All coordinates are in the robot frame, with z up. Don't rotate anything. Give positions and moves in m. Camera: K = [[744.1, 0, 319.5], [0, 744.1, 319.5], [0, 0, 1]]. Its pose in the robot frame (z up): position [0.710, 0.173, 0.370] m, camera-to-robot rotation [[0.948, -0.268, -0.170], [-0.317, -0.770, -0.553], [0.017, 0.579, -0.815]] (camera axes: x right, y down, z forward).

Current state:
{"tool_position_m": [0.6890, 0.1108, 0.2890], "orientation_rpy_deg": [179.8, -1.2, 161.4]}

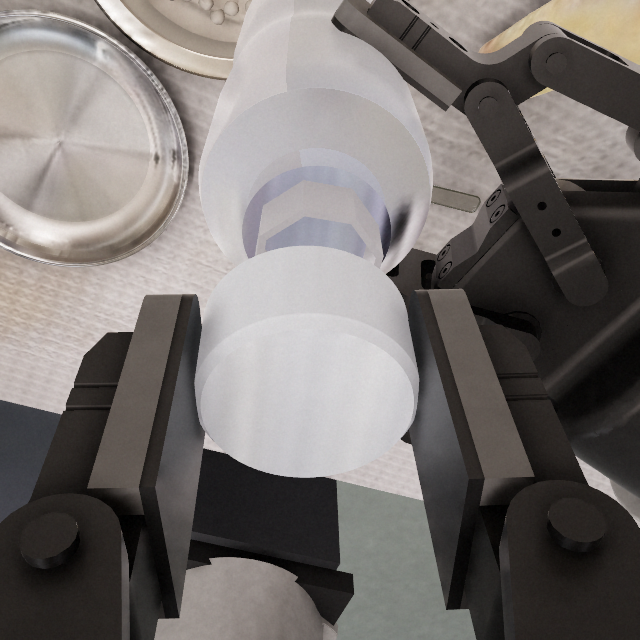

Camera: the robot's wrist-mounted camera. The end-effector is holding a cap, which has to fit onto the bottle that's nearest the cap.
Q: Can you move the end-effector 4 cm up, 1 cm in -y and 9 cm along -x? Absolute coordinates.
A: [0.5990, 0.1008, 0.3290]
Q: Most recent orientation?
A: [179.8, -1.2, 161.4]
